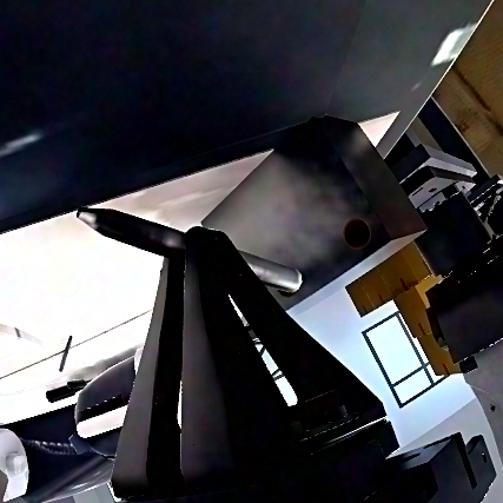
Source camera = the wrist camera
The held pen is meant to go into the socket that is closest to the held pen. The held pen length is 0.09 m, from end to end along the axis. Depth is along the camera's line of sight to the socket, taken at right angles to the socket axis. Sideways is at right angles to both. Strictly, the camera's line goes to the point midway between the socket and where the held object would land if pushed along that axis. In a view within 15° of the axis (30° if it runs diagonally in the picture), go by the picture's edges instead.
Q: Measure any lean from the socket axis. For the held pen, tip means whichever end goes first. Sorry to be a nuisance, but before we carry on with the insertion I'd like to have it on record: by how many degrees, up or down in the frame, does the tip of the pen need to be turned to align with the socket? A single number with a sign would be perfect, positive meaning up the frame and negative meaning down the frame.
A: +20°

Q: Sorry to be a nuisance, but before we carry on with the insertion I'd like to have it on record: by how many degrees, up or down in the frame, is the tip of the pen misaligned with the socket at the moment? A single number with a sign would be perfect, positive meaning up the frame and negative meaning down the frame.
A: -20°

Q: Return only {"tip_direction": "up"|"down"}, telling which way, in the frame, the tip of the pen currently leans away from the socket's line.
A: {"tip_direction": "down"}

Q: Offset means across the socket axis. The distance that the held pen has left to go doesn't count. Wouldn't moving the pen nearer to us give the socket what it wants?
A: No

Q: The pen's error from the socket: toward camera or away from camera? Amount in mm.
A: Toward camera, 7.4 mm.
